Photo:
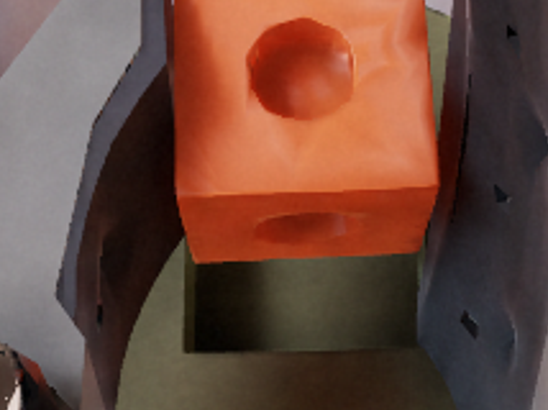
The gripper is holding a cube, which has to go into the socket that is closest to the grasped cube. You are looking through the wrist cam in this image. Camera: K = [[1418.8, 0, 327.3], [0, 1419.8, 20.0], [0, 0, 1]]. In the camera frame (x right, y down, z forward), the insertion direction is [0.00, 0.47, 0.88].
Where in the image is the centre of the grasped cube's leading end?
(302, 150)

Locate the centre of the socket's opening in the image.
(304, 232)

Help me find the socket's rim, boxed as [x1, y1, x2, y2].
[182, 119, 431, 354]

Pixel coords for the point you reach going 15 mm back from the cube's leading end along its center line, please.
(302, 91)

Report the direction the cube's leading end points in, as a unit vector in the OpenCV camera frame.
[-0.02, 0.40, 0.92]

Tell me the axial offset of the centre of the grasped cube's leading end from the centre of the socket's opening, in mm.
15 mm

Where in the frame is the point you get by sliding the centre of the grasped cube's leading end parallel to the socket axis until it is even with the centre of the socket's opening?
(304, 209)

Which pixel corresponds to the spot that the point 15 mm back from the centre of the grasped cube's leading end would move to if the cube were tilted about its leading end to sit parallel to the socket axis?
(298, 77)

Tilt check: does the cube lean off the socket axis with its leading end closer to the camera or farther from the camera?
farther

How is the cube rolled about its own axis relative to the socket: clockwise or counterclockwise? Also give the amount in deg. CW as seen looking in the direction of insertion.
counterclockwise, 2 deg

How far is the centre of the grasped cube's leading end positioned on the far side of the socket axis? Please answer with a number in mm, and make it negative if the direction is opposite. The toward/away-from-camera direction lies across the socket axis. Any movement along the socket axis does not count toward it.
2

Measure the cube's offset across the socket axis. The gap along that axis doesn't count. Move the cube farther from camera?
No
